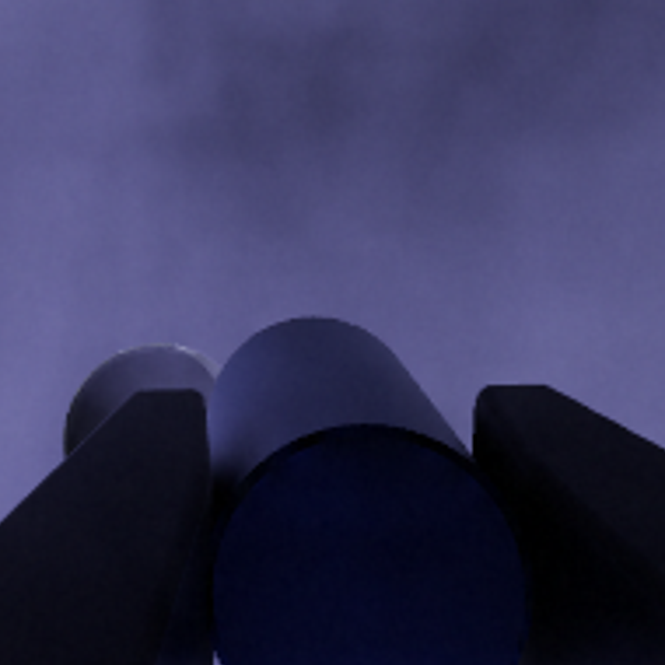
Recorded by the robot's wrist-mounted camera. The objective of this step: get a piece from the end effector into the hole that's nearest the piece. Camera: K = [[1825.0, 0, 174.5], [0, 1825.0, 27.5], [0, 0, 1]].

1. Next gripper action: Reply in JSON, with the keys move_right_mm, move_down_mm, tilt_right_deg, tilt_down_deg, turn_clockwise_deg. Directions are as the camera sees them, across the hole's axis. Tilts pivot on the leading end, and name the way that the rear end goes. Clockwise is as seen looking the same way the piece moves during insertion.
{"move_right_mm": -8.6, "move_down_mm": 3.7, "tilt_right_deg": 8, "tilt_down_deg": -5, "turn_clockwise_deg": 0}
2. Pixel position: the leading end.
(313, 422)
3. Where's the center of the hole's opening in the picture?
(158, 440)
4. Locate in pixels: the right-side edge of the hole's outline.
(251, 439)
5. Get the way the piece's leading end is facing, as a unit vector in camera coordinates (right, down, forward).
[0.02, 0.05, 1.00]
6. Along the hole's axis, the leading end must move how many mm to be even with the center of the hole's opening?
Unclear from nearly end-on: about 16 to 34 mm. A look from the side would help.
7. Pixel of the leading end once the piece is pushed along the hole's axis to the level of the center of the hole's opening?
(252, 397)
